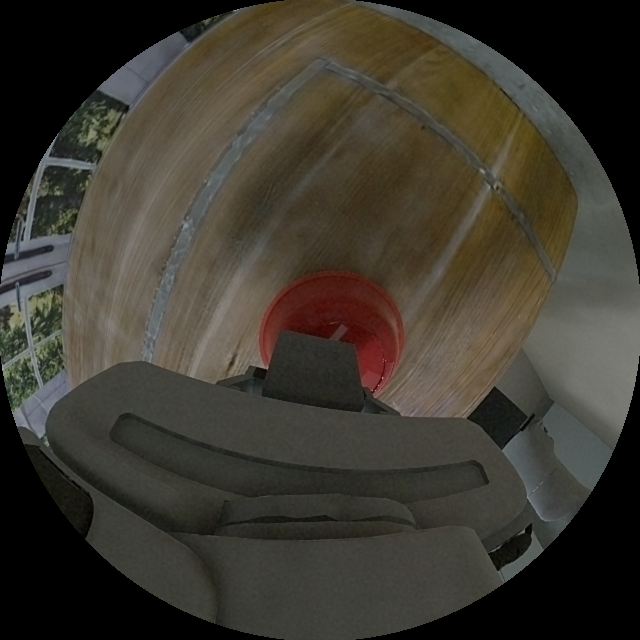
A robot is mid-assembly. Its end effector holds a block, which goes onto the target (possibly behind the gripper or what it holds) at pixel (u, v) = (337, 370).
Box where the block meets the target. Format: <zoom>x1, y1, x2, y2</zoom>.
<zoom>160, 170, 420, 430</zoom>
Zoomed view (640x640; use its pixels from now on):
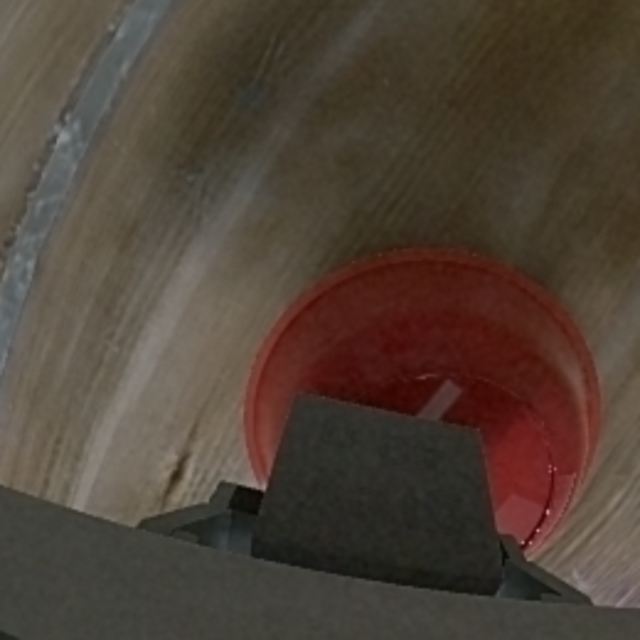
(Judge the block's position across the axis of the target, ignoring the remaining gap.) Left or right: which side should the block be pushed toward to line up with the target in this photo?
right
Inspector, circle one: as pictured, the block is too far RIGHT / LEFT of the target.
Left
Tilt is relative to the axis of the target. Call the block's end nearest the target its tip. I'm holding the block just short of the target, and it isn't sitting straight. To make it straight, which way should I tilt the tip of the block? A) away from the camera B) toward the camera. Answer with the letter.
A
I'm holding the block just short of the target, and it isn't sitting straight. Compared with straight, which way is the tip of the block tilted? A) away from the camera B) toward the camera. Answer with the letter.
B
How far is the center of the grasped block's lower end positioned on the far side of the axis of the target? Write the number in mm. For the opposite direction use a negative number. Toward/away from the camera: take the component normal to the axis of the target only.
-19.9
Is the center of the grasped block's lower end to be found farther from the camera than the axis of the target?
no
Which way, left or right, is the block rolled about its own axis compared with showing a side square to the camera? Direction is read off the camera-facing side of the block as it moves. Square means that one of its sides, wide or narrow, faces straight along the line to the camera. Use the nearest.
right
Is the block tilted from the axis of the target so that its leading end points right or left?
right
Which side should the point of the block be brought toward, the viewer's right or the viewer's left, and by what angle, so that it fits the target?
The viewer's left, 2.9°
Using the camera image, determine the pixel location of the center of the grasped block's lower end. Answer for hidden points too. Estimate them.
(369, 478)
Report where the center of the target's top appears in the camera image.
(435, 493)
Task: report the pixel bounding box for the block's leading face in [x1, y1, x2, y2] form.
[275, 389, 481, 547]
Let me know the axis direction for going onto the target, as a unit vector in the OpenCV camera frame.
[-0.01, -0.29, 0.96]
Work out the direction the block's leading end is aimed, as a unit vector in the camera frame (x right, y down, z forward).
[0.02, -0.52, 0.85]
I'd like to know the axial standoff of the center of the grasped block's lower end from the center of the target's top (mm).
23.0 mm
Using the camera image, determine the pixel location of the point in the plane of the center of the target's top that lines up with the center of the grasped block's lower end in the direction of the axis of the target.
(371, 447)
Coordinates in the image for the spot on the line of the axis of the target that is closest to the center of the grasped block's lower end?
(441, 528)
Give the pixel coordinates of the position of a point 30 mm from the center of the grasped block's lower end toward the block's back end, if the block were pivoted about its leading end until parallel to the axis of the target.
(366, 533)
